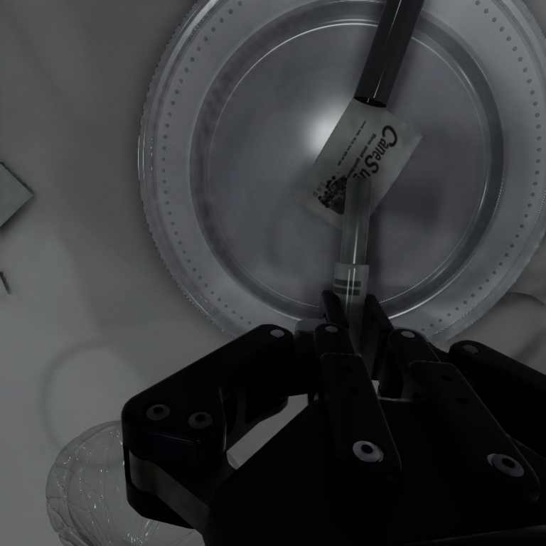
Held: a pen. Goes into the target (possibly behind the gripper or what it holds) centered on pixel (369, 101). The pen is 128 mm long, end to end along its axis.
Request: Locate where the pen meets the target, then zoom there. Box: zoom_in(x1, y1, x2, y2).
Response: zoom_in(270, 50, 510, 290)
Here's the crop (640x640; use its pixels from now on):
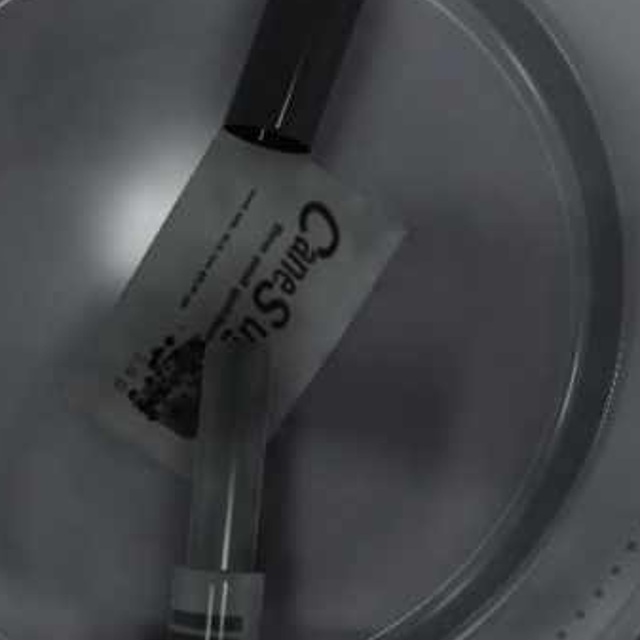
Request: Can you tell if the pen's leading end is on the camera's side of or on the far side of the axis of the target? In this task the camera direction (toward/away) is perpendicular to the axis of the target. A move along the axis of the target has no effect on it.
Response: Camera's side
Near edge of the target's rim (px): [268, 130]
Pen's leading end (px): [239, 346]
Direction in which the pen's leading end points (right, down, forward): [0.07, -0.99, -0.09]
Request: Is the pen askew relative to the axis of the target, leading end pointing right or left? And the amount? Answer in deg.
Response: Left, 15°
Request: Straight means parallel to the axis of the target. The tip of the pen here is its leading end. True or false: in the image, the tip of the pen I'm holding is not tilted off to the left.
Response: False
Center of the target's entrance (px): [266, 138]
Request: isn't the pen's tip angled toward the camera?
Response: no
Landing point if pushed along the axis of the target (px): [312, 145]
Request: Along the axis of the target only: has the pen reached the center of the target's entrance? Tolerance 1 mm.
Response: No
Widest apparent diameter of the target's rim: 89 px
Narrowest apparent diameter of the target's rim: 17 px
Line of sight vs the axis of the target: 80°
